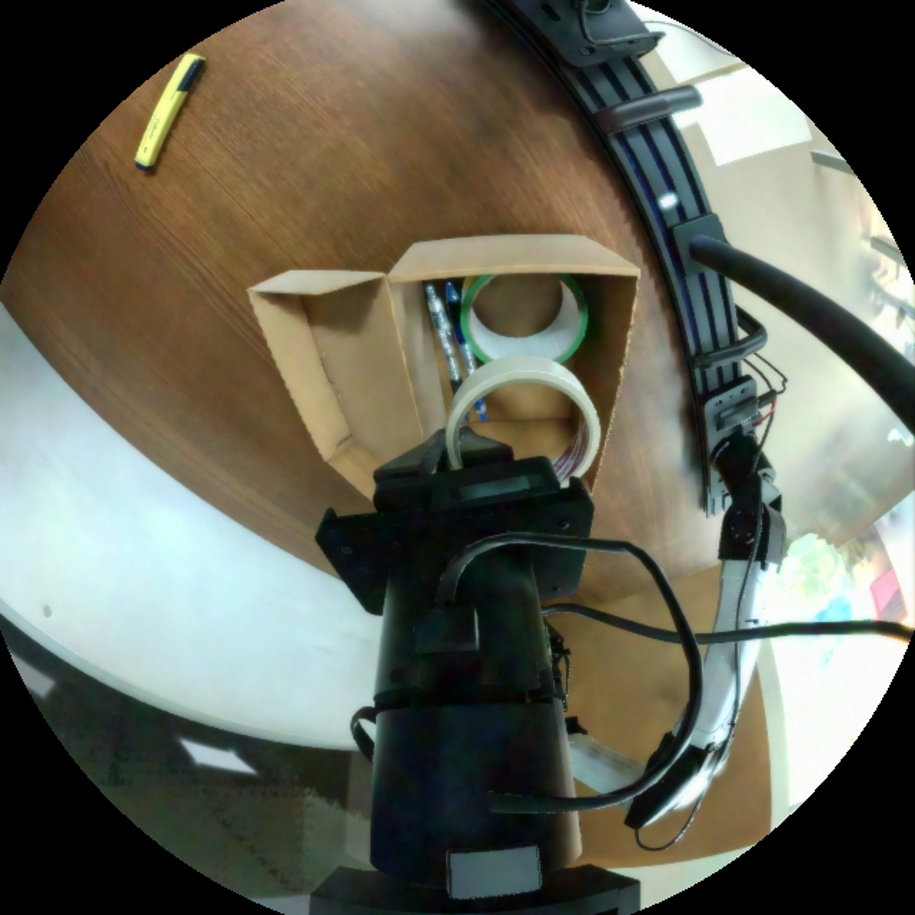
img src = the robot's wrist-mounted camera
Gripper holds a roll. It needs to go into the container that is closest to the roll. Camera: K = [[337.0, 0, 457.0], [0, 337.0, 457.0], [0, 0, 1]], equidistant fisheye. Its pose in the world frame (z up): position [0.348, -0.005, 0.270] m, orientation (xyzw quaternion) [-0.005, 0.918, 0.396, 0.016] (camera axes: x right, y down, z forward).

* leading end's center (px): (520, 422)
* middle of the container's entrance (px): (518, 411)
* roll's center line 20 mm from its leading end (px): (523, 439)
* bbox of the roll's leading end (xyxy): [450, 354, 589, 476]
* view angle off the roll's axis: 31.1 degrees
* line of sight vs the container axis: 39.3 degrees
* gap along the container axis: 8.9 mm
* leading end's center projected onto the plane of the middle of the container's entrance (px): (519, 413)
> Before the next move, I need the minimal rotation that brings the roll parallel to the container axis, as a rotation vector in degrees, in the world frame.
[-10, -2, 0]
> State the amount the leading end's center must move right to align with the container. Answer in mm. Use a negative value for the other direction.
-0.3
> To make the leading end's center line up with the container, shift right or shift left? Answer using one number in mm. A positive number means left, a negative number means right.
0.3
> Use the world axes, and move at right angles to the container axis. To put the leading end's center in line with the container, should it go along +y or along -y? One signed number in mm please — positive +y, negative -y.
-1.9
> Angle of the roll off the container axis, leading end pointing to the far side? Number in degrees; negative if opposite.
10.1
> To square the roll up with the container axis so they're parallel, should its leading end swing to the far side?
no
